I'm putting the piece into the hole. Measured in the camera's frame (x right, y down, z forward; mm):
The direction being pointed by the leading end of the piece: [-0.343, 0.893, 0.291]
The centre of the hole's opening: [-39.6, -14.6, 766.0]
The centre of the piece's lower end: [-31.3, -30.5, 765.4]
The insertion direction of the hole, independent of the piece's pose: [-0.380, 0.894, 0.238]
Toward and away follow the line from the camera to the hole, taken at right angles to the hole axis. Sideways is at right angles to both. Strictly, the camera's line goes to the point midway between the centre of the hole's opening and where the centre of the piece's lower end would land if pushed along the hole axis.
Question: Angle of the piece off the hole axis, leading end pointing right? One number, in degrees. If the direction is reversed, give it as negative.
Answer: 2
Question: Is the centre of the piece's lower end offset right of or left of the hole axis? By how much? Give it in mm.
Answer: Right, 1.6 mm
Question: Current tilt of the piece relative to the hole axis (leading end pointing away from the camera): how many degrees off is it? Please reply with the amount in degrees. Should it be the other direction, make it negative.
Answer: 3
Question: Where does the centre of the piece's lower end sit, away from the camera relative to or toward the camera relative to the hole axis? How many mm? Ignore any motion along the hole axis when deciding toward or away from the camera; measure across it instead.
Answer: Away, 3.6 mm
